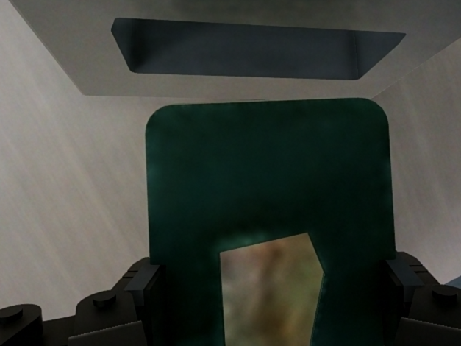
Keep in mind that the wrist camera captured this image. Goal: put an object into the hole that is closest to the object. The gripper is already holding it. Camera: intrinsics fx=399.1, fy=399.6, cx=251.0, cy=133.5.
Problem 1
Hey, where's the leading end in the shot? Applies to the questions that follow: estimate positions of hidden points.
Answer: (263, 102)
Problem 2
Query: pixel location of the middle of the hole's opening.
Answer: (257, 55)
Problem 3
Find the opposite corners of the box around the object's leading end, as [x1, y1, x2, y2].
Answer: [160, 93, 362, 111]
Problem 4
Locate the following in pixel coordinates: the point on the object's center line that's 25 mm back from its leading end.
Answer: (266, 181)
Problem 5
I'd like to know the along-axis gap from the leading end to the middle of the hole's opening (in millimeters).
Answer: 9.7
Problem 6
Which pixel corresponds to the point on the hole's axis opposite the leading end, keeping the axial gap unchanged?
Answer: (258, 87)
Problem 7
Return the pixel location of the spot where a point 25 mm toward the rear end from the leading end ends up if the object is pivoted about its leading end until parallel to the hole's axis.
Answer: (266, 181)
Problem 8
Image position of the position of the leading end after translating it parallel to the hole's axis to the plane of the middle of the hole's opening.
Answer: (262, 74)
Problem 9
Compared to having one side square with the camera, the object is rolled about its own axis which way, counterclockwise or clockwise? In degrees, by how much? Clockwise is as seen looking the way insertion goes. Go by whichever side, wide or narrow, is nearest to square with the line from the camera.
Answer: 1 deg counterclockwise
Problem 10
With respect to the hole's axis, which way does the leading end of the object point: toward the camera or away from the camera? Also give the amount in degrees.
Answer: 10 deg toward
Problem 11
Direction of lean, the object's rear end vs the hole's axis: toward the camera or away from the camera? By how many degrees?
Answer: 10 deg away
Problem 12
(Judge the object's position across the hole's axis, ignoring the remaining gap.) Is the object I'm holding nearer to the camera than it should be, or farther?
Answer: It's farther than it should be.
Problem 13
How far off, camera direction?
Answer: 15.3 mm too far from the camera.
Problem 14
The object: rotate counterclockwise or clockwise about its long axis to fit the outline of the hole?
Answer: clockwise
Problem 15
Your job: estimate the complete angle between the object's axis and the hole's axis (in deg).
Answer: 10
